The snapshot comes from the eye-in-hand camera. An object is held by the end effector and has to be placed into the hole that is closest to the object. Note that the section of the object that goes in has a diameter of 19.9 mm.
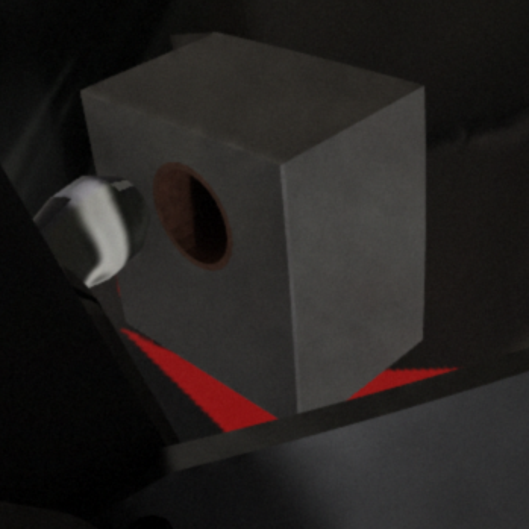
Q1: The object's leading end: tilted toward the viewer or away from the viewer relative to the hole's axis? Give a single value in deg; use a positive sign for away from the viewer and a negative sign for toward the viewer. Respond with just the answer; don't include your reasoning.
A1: 6
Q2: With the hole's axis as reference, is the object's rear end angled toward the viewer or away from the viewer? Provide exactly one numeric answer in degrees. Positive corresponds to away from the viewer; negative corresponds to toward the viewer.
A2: -6
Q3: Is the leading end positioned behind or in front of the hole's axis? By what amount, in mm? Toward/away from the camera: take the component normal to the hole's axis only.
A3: Behind, 0.6 mm
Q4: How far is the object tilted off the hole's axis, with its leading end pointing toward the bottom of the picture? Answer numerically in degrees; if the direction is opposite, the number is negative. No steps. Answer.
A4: -9
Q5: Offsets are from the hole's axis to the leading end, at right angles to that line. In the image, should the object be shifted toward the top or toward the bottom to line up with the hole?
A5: Toward the bottom
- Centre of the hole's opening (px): (191, 217)
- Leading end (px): (124, 204)
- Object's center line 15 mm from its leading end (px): (75, 242)
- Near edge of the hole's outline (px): (217, 204)
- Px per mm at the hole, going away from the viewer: 2.5
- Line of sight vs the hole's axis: 58°
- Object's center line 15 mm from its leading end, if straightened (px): (66, 234)
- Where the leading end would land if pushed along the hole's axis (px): (169, 180)
